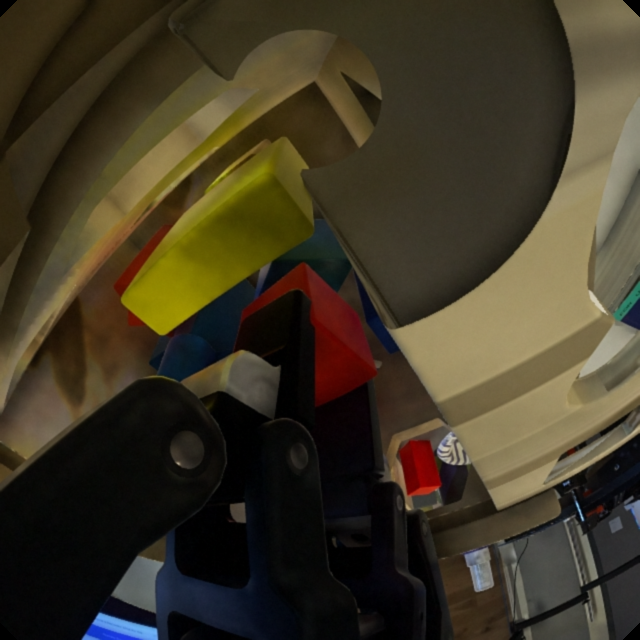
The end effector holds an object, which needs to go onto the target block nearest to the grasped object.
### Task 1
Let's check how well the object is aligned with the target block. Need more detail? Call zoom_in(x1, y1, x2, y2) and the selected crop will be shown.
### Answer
zoom_in(210, 210, 410, 410)
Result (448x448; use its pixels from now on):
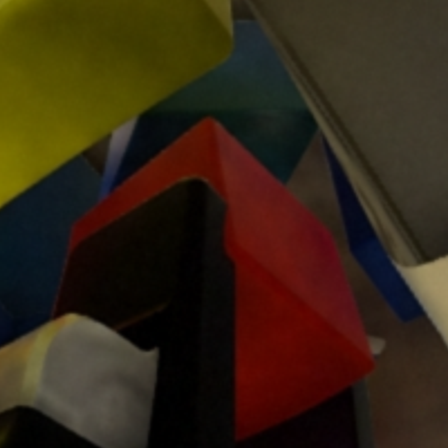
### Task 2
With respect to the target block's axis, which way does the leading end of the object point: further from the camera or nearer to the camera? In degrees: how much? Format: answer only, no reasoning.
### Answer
0 deg
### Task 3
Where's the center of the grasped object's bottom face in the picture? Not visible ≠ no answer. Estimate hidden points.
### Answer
x=201, y=228
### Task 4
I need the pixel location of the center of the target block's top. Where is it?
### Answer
x=201, y=181
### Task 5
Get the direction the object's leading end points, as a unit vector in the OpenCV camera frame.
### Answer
[-0.04, -0.66, 0.75]
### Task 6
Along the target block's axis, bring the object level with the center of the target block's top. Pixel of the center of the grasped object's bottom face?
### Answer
x=201, y=180
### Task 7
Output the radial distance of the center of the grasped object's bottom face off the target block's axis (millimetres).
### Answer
0.3
